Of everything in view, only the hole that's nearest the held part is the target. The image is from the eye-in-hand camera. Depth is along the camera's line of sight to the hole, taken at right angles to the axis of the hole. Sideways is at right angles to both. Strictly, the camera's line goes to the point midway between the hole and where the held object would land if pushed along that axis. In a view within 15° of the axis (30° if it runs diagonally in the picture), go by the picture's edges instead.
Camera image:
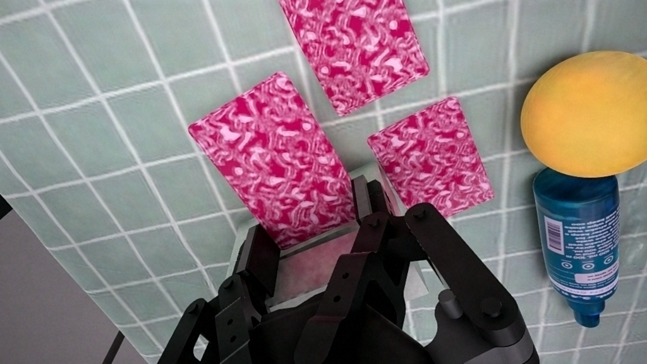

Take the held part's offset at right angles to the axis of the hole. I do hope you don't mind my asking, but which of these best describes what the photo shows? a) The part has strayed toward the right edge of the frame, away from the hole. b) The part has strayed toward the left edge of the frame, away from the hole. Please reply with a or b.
a
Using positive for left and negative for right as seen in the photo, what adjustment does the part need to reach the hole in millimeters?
+12 mm
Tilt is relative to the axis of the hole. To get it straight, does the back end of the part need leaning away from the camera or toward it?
Toward the camera
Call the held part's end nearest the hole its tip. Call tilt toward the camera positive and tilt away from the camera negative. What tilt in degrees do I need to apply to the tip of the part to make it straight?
-3°
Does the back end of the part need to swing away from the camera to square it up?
No
